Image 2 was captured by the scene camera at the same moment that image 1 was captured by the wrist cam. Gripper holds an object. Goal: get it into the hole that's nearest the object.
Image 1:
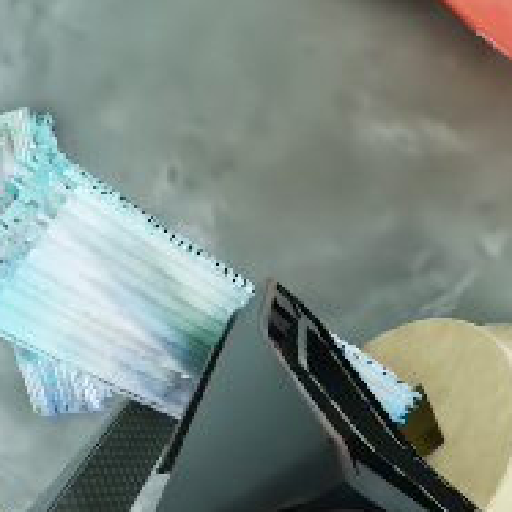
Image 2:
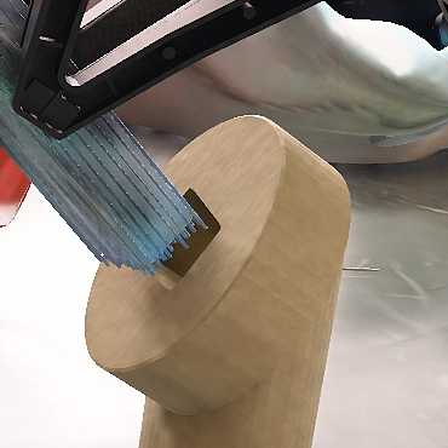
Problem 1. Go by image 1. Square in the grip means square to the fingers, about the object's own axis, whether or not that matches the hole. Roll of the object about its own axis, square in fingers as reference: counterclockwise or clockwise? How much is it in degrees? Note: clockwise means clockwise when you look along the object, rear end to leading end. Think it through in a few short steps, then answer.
Across its leading end, its midline runs from (337, 468) to (403, 379)
Square in the fingers, that would run from (327, 453) to (414, 394)
So it's rolled about 23° counterclockwise
Answer: 23° counterclockwise

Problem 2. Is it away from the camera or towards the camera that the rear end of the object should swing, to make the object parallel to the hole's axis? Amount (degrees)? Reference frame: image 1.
13° away

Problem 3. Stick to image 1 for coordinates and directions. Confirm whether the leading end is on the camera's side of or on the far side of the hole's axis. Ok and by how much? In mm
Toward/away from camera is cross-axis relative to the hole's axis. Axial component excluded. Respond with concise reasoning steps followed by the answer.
Image 1: leading end at (370, 424), hole at (384, 445)
Image 2: leading end at (155, 247), hole at (179, 239)
Let g be the gap along the axis, d the offset away from image 1's camera, and s the offset downward in image 1
s ≈ -1.9 mm
In image 1 it looks 5.4 mm out along the axis: 0.73 g + 0.69 d + 0.01 s = 5.4
In image 2 it looks 3.3 mm out along the axis: 0.91 g - 0.12 d - 0.41 s = 3.3
Solving: g = 3.3 mm, d = 4.3 mm
Answer: 4.3 mm to the far side

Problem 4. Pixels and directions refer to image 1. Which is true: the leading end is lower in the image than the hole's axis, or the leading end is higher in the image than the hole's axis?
higher

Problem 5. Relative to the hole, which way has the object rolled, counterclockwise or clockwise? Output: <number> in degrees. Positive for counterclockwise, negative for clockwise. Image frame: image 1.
21

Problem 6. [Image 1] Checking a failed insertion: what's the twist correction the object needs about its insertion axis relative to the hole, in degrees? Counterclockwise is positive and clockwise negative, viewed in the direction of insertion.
-21°

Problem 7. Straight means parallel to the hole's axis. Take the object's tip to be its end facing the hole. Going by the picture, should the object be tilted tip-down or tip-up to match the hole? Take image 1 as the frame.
tip-down

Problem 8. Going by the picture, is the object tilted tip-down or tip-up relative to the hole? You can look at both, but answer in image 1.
tip-up
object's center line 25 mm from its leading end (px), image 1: (304, 392)
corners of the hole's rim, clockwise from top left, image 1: (330, 447), (421, 382), (446, 441), (346, 509)
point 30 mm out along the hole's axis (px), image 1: (296, 381)
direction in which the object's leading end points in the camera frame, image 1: [0.57, 0.54, 0.62]
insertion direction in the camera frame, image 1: [0.64, 0.66, 0.40]
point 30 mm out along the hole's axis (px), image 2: (77, 168)
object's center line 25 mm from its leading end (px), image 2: (90, 169)
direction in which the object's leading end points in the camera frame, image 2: [0.51, 0.69, 0.51]
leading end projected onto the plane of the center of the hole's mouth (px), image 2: (167, 255)
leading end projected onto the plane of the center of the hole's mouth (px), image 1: (379, 431)
